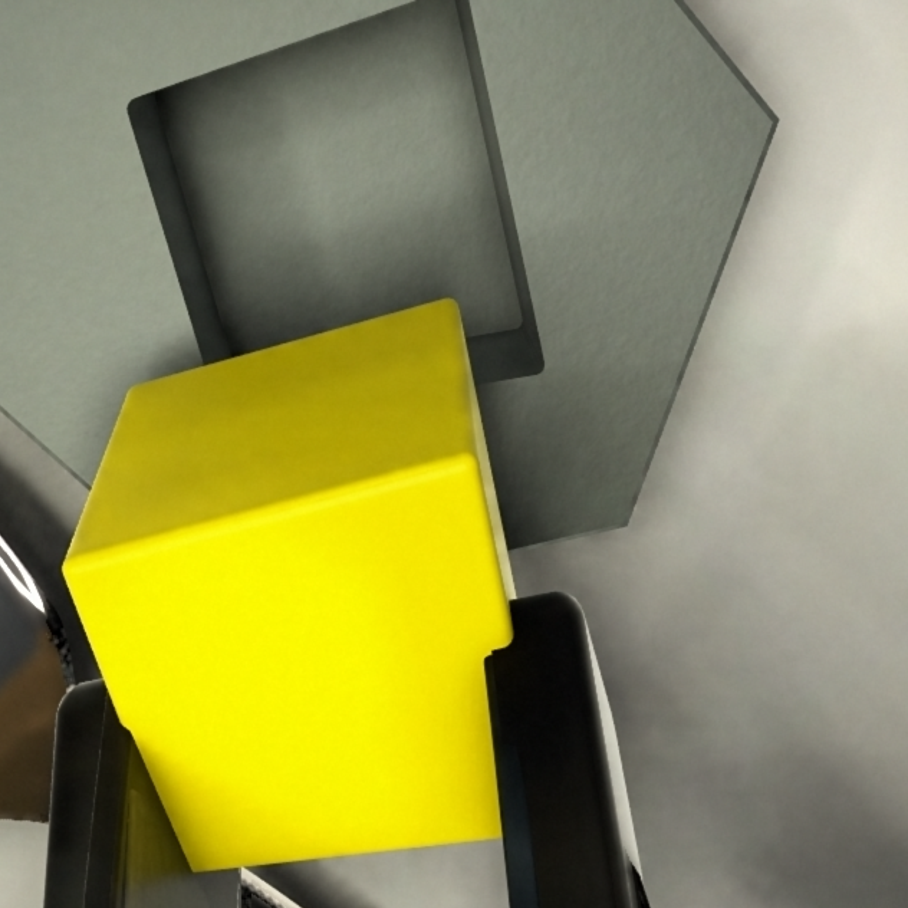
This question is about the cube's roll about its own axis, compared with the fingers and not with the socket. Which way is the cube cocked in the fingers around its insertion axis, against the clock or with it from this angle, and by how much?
With the clock, 3°
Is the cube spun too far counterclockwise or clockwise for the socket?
Clockwise
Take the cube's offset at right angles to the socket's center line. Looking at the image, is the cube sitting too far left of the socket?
Yes
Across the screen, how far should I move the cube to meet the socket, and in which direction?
1.3 mm to the right
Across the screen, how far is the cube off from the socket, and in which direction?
1.3 mm to the left
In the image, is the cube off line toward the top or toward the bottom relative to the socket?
Toward the bottom
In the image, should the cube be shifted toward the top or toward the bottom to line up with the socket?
Toward the top
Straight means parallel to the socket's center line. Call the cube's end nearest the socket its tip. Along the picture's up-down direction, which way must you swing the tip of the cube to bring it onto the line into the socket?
Downward
